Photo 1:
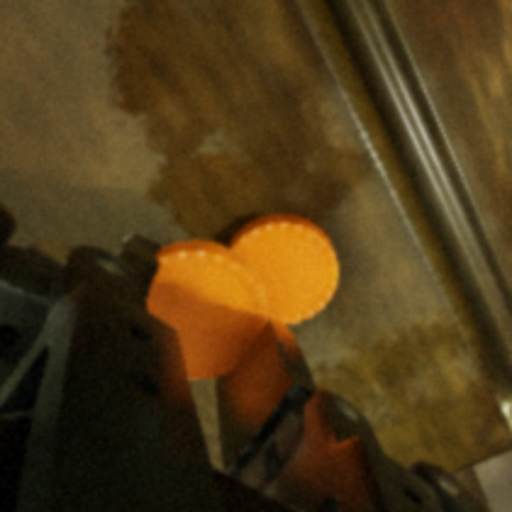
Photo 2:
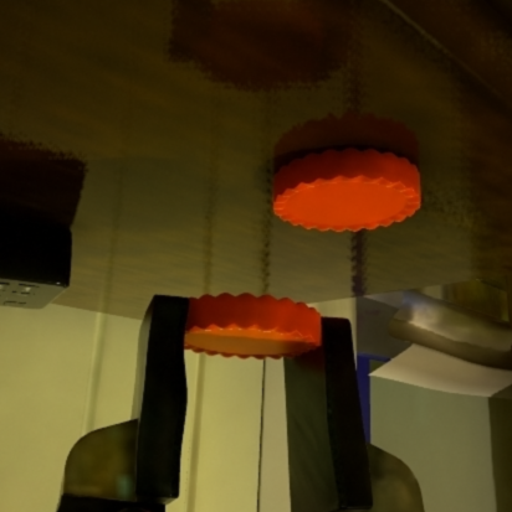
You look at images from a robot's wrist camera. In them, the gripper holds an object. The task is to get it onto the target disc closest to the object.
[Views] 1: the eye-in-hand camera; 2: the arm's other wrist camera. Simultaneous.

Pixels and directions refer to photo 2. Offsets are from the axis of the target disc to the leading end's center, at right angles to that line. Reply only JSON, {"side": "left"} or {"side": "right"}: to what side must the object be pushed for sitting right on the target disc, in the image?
{"side": "right"}

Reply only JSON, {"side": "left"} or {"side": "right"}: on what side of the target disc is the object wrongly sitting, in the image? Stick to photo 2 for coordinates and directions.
{"side": "left"}

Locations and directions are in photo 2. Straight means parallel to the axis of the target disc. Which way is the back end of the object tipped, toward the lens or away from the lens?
Toward the lens
